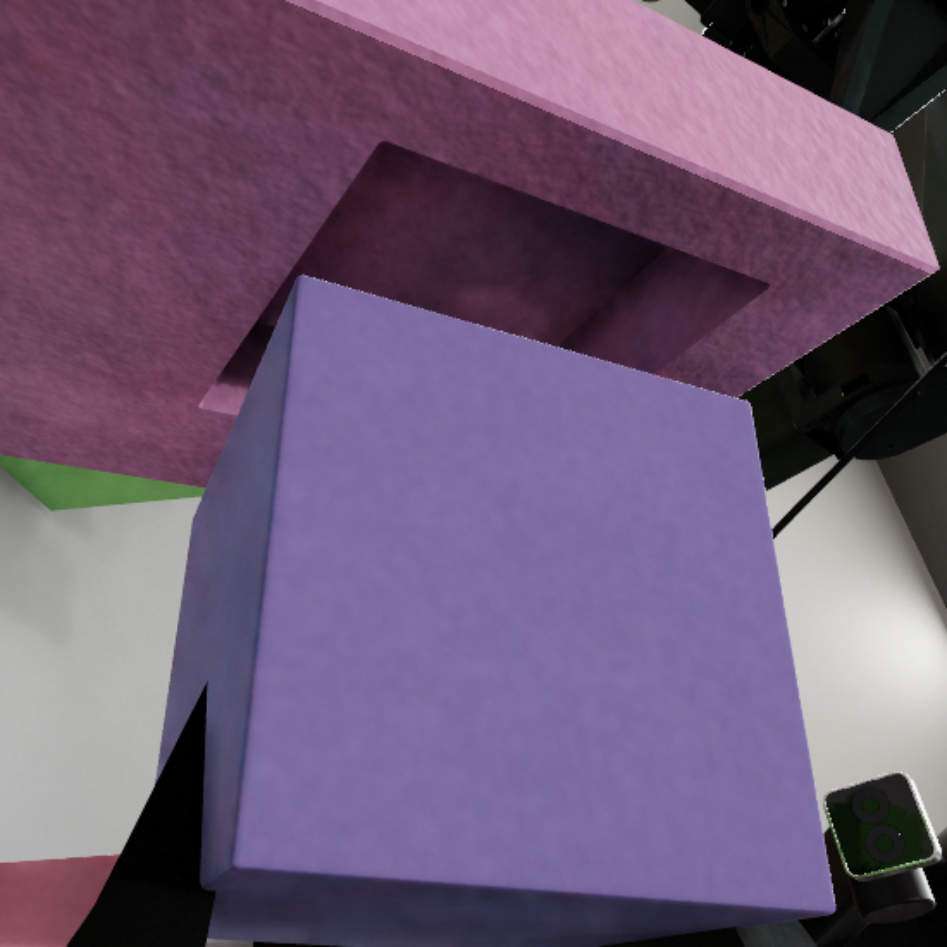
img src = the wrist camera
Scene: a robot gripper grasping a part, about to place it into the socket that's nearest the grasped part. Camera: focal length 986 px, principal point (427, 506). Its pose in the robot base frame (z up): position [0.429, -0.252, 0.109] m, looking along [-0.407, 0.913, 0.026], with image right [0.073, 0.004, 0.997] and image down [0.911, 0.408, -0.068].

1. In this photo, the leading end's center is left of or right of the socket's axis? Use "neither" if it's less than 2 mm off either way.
left

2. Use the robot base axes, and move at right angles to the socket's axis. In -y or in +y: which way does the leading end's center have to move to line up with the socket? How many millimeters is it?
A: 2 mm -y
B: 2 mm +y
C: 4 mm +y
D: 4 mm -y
C

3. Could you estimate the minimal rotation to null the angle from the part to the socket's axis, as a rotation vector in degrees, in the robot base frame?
[0, -5, 5]

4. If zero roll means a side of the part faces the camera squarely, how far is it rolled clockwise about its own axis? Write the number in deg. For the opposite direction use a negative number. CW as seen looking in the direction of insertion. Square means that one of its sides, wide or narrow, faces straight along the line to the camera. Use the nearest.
23

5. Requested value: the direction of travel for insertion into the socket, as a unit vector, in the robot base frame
[-1.00, 0.00, 0.00]

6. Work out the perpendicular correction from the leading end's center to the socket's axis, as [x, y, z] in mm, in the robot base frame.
[0.0, 4.4, 5.4]

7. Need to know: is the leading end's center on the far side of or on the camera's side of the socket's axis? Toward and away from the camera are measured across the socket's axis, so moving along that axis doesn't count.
camera's side

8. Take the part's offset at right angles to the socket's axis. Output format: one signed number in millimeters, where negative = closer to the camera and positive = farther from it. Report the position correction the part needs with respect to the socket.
5

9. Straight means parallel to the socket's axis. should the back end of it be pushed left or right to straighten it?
right

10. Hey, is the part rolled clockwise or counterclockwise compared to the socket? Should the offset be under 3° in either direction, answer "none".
counterclockwise

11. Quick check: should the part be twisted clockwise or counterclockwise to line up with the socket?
clockwise

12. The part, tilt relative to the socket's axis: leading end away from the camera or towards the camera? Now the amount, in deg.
5° away

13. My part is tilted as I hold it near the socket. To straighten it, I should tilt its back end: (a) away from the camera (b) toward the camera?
a

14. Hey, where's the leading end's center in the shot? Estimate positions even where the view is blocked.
(447, 465)

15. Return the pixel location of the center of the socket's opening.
(471, 351)

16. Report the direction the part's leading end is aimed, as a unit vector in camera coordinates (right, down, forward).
[0.02, -0.87, 0.48]

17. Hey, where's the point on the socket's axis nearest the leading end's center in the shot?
(484, 476)

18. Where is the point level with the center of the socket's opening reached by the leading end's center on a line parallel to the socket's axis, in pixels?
(436, 337)
